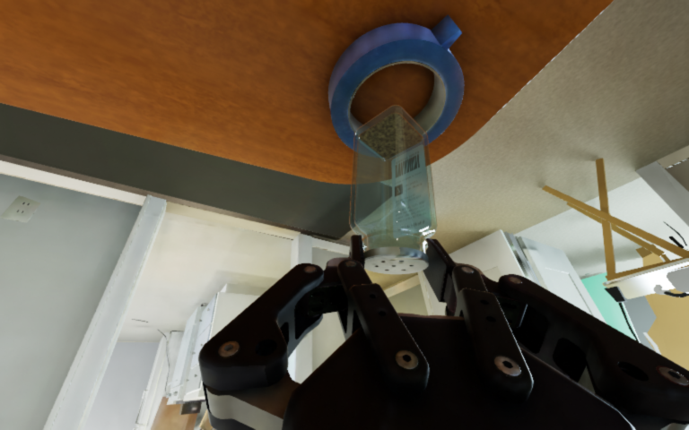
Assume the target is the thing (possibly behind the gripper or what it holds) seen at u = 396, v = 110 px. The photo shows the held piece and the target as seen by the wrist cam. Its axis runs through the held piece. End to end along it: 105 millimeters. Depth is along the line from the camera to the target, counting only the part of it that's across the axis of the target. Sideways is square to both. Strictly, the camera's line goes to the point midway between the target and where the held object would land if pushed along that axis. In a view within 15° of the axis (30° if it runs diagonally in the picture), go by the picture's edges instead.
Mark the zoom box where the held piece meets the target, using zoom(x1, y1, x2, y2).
zoom(270, 0, 640, 370)
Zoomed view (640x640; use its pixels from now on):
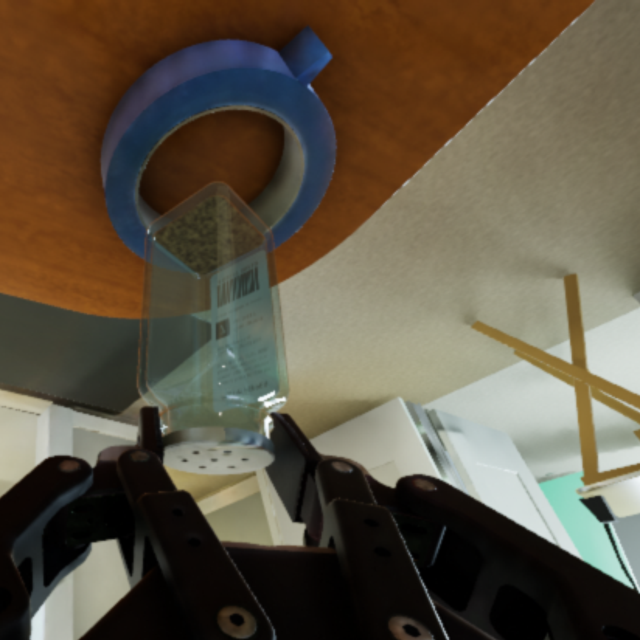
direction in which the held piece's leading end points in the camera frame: [0.06, -0.89, 0.45]
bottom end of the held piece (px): [208, 229]
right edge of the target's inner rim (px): [301, 159]
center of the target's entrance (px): [218, 191]
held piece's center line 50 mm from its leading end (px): [210, 323]
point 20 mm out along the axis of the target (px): [226, 218]
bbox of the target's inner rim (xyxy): [138, 109, 301, 252]
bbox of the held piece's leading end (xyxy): [142, 173, 275, 272]

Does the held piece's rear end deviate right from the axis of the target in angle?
no

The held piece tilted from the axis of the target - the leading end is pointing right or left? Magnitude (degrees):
right, 10°

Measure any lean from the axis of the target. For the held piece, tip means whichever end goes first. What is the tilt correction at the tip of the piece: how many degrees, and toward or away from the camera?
3° away from the camera

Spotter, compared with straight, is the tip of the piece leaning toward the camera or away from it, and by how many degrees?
Toward the camera, 3°
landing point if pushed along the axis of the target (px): [198, 193]
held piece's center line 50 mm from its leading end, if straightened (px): [232, 313]
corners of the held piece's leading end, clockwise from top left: [142, 226], [220, 173], [275, 232], [200, 272]
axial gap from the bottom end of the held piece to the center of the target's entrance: 2.66 cm
